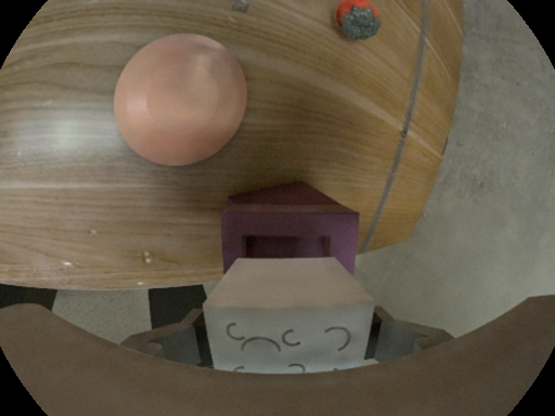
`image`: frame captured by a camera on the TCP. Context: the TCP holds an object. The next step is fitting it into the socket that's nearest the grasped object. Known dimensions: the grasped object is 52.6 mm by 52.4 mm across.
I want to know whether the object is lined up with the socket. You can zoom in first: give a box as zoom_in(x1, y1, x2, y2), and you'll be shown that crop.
zoom_in(190, 180, 410, 400)
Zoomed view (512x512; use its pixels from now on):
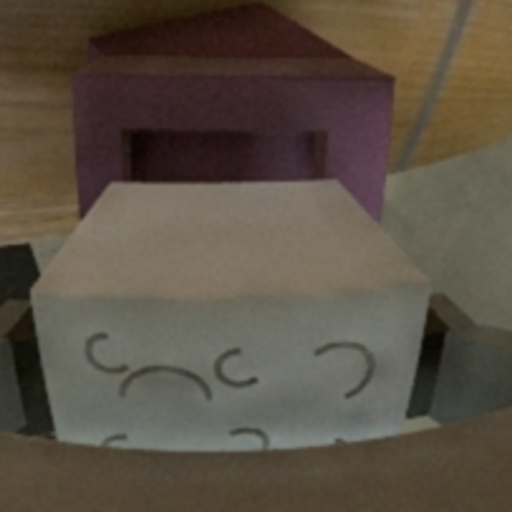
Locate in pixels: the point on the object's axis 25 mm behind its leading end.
(226, 342)
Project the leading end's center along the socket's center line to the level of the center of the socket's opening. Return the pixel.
(222, 238)
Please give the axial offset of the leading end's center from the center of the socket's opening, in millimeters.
24.4
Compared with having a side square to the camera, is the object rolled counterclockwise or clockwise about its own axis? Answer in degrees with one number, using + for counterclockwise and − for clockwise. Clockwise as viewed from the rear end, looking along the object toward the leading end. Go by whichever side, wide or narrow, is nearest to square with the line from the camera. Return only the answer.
-2
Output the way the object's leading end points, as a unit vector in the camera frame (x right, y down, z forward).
[0.02, -0.04, 1.00]
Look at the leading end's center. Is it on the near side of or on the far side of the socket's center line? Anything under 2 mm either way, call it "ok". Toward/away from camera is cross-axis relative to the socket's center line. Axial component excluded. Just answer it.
far side
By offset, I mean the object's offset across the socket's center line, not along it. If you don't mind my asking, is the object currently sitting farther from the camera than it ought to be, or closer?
farther
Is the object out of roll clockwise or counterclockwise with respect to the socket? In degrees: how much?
1° counterclockwise
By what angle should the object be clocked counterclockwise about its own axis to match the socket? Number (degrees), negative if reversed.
-1
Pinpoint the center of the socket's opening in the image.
(223, 225)
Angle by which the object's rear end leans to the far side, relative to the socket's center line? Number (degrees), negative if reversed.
-6
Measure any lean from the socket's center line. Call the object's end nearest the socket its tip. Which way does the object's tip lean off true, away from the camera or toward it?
Away
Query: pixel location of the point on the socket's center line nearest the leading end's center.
(225, 270)
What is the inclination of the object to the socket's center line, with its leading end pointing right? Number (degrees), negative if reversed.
0
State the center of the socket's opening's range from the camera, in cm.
14.1 cm
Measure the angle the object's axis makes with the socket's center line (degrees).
6
